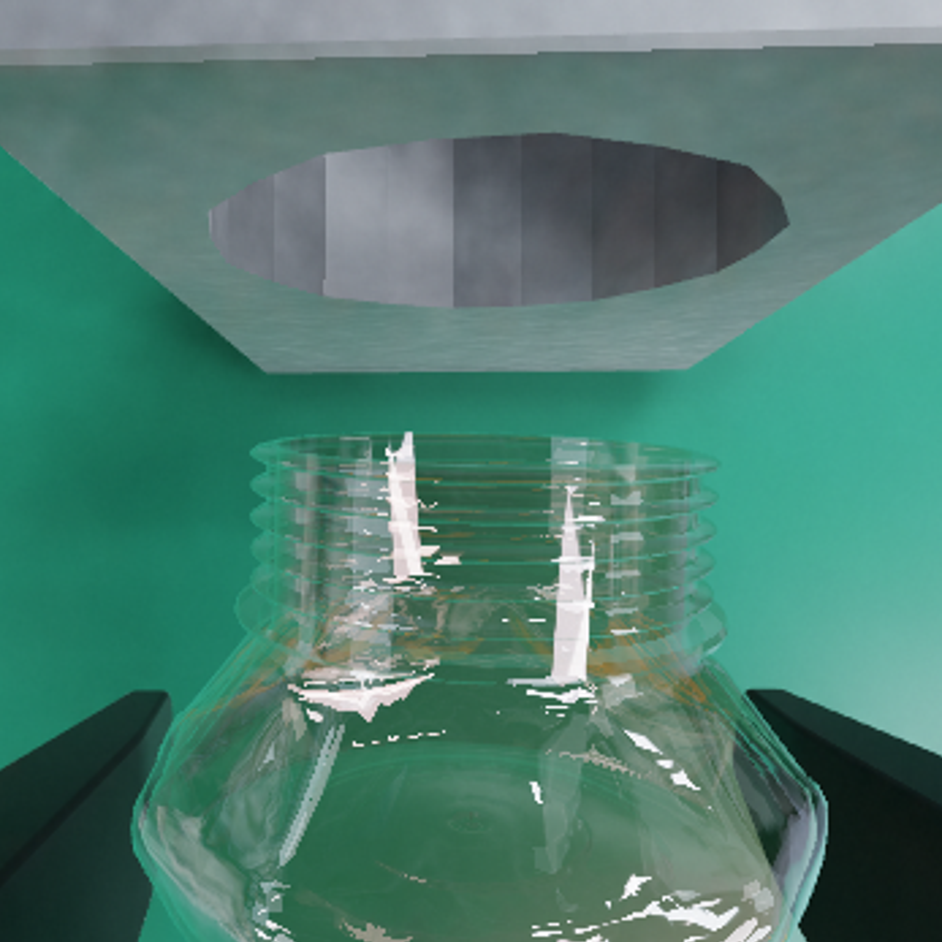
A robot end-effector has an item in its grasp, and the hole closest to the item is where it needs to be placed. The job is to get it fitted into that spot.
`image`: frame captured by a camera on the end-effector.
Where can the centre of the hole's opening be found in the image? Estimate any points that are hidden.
(489, 245)

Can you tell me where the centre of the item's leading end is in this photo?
(481, 445)

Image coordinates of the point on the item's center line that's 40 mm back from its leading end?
(470, 839)

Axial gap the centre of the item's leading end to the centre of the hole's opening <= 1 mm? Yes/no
no

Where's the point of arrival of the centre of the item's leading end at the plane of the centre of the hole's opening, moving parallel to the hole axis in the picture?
(481, 234)

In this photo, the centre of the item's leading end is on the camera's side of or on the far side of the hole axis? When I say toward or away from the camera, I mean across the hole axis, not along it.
camera's side

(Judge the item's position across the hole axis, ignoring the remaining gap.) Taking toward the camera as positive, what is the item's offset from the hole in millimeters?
4.0 mm

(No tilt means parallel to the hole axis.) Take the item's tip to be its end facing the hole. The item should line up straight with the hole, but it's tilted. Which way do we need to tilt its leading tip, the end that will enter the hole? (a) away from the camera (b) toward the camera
a

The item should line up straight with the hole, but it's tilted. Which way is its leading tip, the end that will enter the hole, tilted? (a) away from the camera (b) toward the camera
b

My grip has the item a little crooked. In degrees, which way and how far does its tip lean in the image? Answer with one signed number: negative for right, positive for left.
-2°

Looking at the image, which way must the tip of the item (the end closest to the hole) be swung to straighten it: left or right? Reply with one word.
left

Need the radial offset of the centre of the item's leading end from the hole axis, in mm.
4.0 mm
